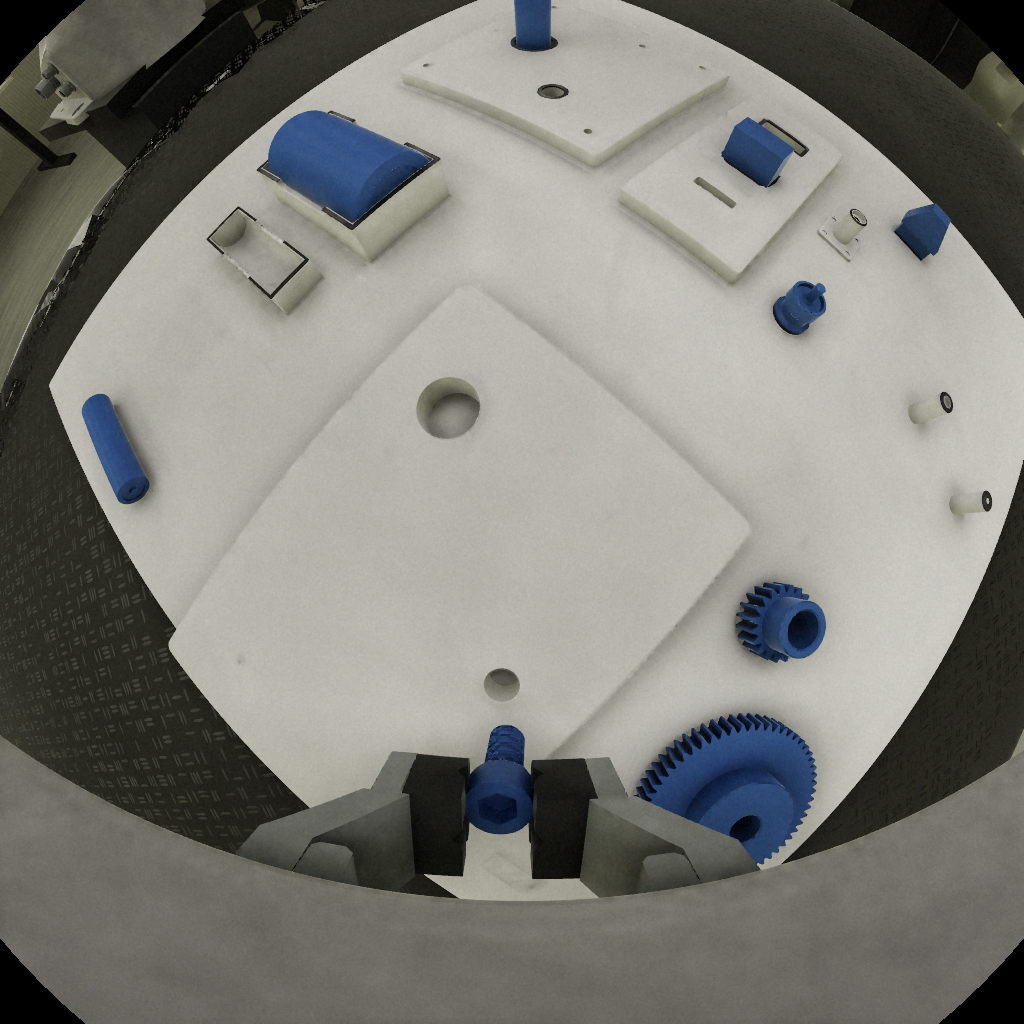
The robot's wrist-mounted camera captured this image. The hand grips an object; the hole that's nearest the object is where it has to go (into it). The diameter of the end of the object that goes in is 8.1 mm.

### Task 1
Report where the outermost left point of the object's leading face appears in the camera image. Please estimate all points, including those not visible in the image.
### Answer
(489, 736)
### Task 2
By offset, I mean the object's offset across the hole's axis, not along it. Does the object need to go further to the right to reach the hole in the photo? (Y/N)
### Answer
N
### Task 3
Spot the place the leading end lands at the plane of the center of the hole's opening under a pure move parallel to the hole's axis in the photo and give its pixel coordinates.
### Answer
(510, 717)
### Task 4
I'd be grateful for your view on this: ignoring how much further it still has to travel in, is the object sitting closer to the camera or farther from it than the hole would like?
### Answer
farther
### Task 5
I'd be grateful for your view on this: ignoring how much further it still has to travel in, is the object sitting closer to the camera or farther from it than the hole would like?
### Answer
farther
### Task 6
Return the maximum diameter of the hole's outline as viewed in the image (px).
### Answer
35 px
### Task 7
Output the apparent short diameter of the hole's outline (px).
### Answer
33 px
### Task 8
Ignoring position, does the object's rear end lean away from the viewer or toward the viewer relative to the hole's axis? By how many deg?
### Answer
away, 3°
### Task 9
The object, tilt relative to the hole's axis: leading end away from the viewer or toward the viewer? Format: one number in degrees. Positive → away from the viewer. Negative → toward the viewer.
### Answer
-3
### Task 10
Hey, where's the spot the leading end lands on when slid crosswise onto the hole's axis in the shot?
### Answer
(497, 703)
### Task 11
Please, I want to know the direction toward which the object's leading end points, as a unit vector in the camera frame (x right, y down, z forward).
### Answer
[0.05, 0.01, 1.00]
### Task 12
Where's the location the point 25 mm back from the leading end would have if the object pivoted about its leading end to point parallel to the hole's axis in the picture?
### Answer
(499, 793)
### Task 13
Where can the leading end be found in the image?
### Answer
(507, 739)
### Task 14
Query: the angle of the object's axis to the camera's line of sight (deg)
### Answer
28°
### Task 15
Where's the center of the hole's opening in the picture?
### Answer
(501, 685)
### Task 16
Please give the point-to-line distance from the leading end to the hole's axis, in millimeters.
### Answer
9.2 mm
